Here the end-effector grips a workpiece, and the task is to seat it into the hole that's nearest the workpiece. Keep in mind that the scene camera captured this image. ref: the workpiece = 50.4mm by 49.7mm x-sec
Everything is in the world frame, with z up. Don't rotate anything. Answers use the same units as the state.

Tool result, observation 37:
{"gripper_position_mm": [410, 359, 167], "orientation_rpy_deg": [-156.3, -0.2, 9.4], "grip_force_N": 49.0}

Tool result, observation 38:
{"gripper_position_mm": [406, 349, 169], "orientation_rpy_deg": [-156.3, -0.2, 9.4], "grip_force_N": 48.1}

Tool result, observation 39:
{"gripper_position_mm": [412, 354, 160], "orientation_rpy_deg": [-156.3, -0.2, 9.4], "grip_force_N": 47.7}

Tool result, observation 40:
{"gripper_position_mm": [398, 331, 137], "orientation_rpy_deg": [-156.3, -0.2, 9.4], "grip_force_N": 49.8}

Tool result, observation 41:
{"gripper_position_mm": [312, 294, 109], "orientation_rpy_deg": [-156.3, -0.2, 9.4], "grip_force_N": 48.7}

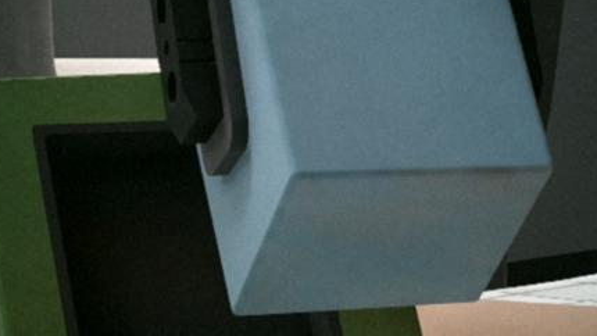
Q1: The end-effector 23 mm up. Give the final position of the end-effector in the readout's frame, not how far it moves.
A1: [312, 294, 132]
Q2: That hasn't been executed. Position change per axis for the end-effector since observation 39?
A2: [-100, -60, -51]
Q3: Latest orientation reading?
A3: [-156.3, -0.2, 9.4]
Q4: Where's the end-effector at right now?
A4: [312, 294, 109]
